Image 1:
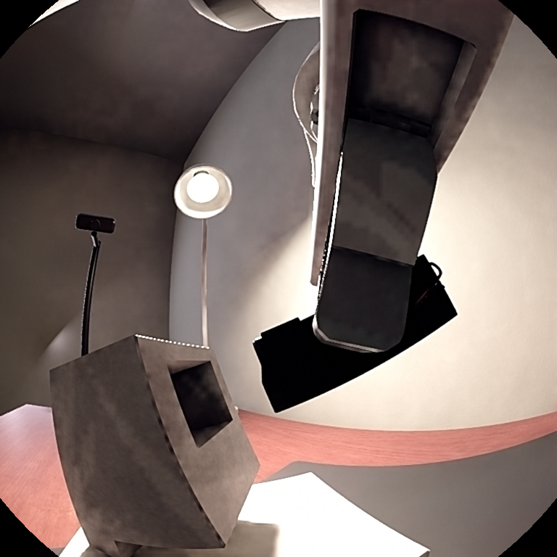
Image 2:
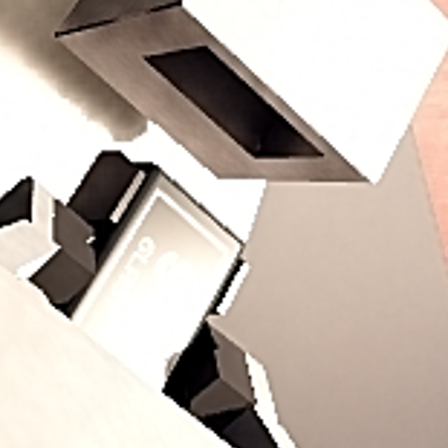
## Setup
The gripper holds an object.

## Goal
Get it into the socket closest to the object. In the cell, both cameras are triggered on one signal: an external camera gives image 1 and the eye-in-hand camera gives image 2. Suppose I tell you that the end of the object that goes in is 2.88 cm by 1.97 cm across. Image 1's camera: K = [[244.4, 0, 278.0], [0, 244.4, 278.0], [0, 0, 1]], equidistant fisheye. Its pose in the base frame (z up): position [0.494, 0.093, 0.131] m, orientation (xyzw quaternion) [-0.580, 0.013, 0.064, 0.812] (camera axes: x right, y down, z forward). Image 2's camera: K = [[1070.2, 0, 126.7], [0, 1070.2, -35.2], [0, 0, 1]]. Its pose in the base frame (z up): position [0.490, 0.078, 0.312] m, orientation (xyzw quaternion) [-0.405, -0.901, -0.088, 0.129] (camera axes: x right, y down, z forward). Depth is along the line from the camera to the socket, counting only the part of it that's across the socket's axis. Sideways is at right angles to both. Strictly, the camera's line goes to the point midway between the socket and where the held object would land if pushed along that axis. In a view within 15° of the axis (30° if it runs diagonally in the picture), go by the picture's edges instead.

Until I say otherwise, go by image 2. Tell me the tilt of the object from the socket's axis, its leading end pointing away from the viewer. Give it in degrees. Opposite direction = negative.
1
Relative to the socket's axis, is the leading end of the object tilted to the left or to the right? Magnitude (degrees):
Left, 1°
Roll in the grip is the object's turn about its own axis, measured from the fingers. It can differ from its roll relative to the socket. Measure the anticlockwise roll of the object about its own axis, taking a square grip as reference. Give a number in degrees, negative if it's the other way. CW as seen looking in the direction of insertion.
-2
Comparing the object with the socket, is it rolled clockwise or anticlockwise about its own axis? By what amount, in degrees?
Clockwise, 2°
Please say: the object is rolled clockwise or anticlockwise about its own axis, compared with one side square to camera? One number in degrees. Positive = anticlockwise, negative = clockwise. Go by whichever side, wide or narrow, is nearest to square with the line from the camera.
-29
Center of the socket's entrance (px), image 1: (204, 396)
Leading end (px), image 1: (267, 375)
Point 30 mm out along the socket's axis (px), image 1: (295, 364)
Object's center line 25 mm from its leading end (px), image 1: (344, 341)
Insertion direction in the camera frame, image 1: [-0.92, 0.38, -0.04]
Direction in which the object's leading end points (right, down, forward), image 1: [-0.92, 0.40, -0.05]
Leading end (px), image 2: (177, 196)
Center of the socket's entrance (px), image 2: (231, 105)
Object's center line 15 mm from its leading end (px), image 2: (136, 264)
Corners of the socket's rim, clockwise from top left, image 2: (141, 57), (205, 45), (327, 157), (253, 158)
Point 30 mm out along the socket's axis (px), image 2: (152, 235)
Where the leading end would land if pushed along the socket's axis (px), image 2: (232, 107)
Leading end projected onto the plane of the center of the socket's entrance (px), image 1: (205, 397)
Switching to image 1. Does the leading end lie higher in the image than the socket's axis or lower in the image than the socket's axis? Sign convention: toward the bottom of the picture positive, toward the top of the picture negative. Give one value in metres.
0.000
